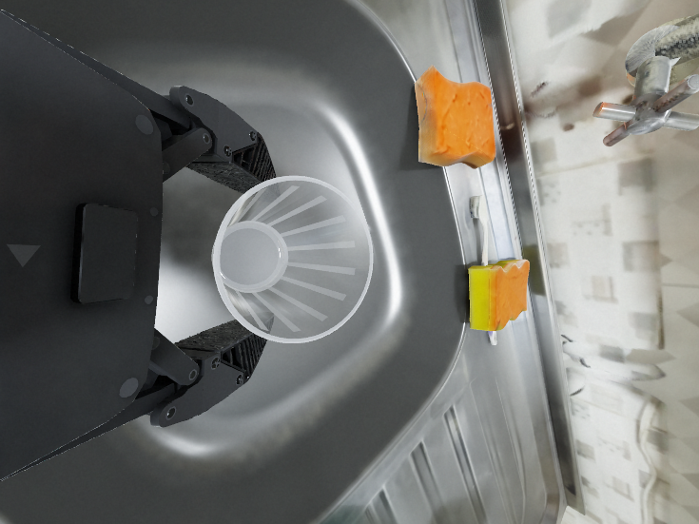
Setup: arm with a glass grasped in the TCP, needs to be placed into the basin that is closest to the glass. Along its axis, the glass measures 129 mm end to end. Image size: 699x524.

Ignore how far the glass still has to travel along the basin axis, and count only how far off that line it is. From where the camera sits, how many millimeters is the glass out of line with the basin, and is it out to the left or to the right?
23.5 mm, to the left

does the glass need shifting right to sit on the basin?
yes

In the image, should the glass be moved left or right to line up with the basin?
Right

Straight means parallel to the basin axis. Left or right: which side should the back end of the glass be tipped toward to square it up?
Left
